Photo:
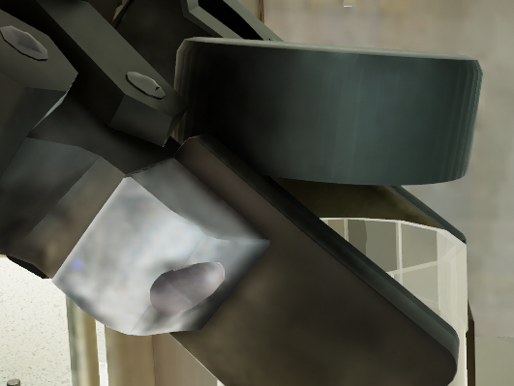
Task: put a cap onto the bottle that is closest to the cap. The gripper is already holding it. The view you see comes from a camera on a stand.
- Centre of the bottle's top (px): (333, 242)
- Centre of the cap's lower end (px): (313, 154)
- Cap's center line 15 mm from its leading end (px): (324, 48)
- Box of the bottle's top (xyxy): [214, 216, 464, 277]
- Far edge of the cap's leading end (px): (315, 134)
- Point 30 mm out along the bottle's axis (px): (327, 32)
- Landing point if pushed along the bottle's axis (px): (317, 242)
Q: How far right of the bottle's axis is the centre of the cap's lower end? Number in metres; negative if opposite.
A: -0.0024
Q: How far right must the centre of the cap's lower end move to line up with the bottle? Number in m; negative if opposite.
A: 0.0024
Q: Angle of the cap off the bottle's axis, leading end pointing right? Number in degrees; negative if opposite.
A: -8
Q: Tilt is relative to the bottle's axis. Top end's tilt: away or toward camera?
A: toward
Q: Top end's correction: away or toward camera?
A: away
